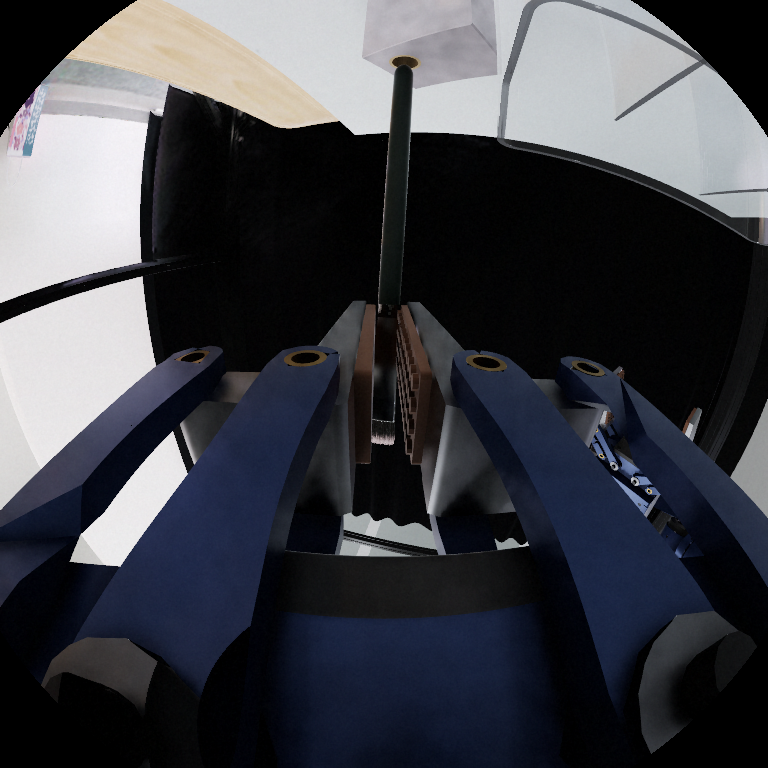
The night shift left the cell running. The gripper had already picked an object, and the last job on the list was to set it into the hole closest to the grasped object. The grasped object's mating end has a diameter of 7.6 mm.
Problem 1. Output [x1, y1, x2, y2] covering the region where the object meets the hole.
[350, 20, 450, 120]
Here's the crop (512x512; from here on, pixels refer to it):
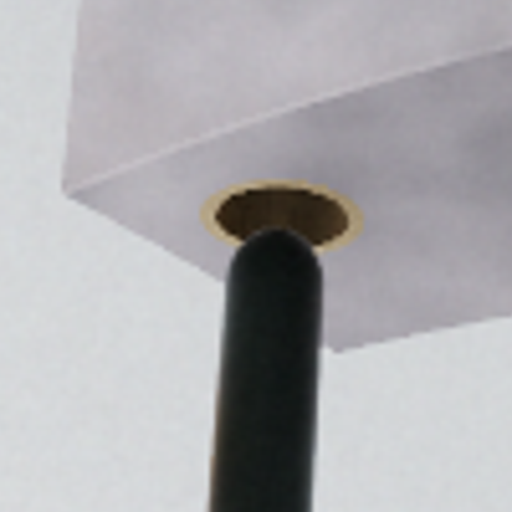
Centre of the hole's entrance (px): (282, 218)
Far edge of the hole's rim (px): (280, 249)
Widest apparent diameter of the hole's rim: 133 px
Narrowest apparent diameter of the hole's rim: 62 px
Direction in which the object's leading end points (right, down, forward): [0.06, -0.97, -0.23]
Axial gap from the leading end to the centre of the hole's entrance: 3 mm
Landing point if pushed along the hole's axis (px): (279, 206)
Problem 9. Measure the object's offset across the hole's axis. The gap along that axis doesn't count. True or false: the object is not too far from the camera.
True
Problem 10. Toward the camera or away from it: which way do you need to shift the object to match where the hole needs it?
Away
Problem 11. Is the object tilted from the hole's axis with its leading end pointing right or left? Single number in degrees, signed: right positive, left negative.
1
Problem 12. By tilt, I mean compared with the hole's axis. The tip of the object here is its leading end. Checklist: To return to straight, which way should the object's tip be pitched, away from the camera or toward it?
The tip should be pitched 12° toward the camera.
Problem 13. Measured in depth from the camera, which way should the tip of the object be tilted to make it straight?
Toward the camera
